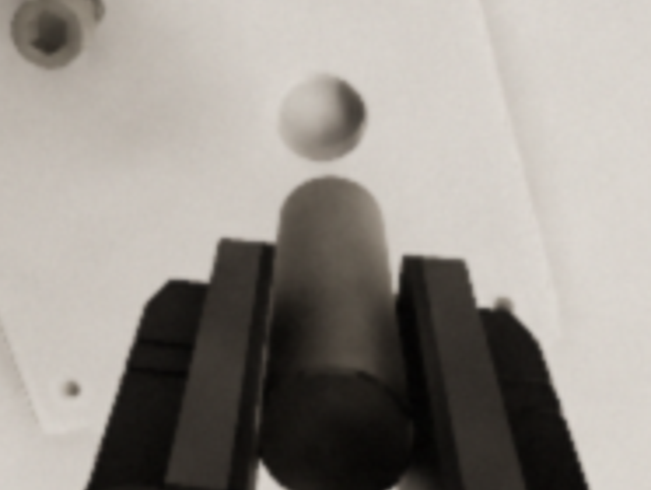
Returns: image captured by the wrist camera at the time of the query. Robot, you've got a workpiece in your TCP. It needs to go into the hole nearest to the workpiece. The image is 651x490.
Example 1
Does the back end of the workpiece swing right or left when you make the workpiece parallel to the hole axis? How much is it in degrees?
1.9° left
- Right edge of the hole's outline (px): [366, 123]

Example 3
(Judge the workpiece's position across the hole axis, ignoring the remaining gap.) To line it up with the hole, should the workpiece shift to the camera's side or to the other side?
the camera's side
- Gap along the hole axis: 33.3 mm
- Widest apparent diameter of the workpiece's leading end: 105 px
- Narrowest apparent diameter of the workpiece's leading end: 97 px
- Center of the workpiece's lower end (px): [331, 223]
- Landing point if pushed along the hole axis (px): [336, 141]
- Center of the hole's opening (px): [319, 118]
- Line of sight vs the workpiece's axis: 25.2°
